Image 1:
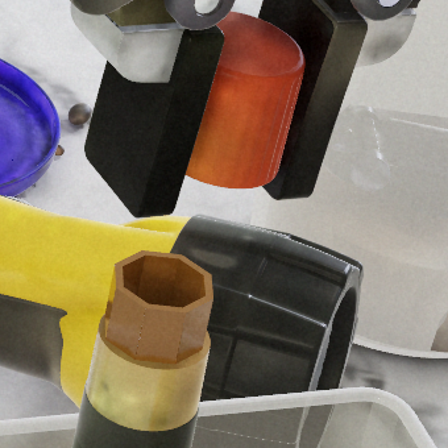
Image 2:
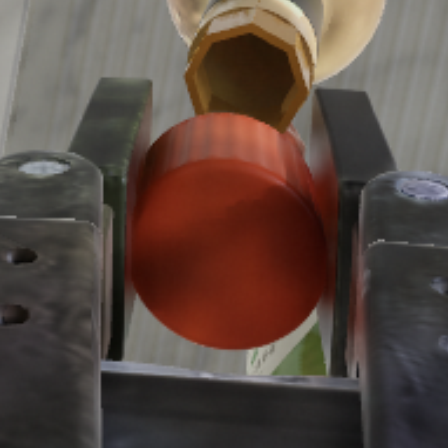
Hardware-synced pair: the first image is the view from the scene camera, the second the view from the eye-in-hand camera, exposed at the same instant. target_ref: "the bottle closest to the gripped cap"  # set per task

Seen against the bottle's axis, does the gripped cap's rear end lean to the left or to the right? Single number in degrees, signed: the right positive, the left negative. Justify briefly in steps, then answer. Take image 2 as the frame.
Leading end at (225, 198)
20 mm back along its center line: (227, 269)
If it were straight, that would be at (209, 262)
The difference has a component of 19.7 px to the right
At about 9.13 px/mm, that's 19.7 / 9.13 = 2.2 mm
Its rear end leans asin(2.2 / 20) = 6° that way, so its leading end points to the left
=> +6
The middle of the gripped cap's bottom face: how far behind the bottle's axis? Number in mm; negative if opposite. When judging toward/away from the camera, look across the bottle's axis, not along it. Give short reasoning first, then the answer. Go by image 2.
Image 2: leading end at (225, 198), bottle at (244, 84)
Image 1: leading end at (212, 151), bottle at (163, 281)
Let g be the gap along the axis, d the offset away from image 2's camera, and s the offset to the right in image 2
s ≈ 1.5 mm
In image 2 it looks 14.5 mm out along the axis: 0.27 g + 0.96 d - 0.01 s = 14.5
In image 1 it looks 23.5 mm out along the axis: 0.82 g - 0.53 d + 0.22 s = 23.5
Solving: g = 32.2 mm, d = 6.1 mm
=> +6.1
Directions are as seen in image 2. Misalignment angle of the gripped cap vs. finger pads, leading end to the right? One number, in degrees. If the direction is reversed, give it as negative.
-1
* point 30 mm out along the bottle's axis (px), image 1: (192, 142)
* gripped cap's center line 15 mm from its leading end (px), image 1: (237, 78)
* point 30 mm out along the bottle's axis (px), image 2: (227, 146)
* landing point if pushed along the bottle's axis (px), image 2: (244, 123)
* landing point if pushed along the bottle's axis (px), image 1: (180, 300)
